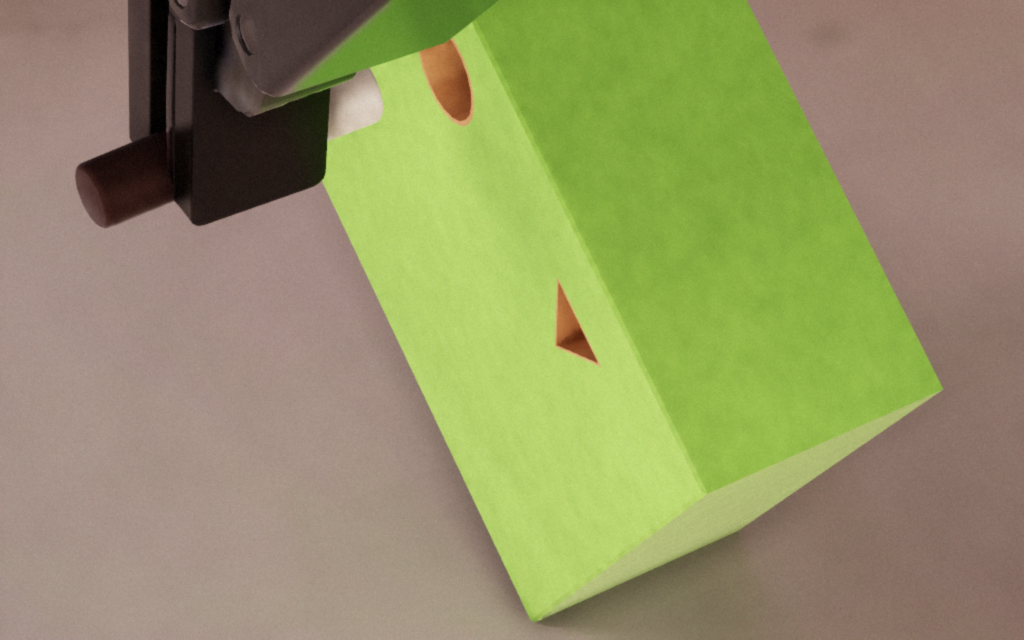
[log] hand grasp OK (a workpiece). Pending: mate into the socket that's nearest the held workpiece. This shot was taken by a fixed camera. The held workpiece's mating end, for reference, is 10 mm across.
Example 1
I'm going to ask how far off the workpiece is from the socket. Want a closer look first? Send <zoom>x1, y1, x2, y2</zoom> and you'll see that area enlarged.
<zoom>300, 0, 510, 210</zoom>
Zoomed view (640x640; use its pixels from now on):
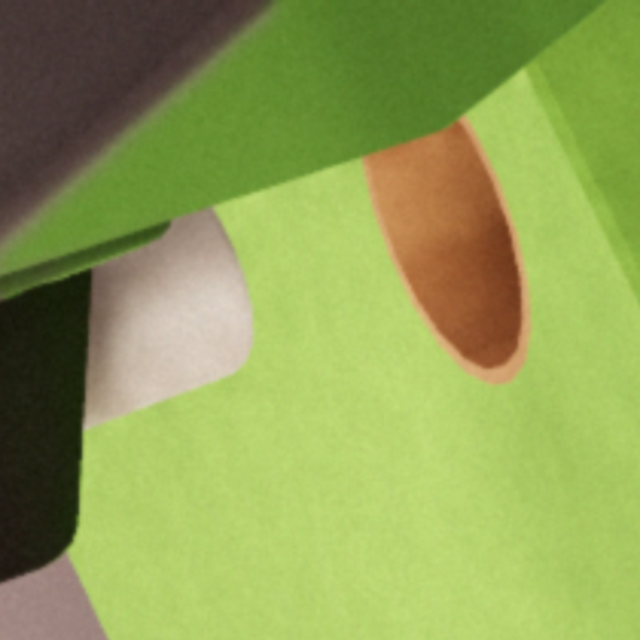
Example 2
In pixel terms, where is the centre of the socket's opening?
(443, 219)
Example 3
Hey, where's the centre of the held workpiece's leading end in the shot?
(207, 270)
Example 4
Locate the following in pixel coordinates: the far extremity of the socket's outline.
(389, 239)
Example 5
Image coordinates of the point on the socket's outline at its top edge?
(387, 68)
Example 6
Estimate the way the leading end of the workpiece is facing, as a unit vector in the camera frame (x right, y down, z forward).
[0.85, -0.36, 0.38]
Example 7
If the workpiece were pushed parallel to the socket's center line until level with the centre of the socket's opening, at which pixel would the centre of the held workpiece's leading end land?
(449, 180)
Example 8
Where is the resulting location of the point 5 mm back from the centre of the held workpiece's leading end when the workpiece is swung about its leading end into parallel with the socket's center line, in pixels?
(114, 304)
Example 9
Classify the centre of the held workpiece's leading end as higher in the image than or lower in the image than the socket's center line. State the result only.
Higher
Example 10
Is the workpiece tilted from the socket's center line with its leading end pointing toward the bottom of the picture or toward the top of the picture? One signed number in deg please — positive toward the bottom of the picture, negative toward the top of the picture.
0
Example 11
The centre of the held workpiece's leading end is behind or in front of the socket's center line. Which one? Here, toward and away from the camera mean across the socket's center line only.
In front
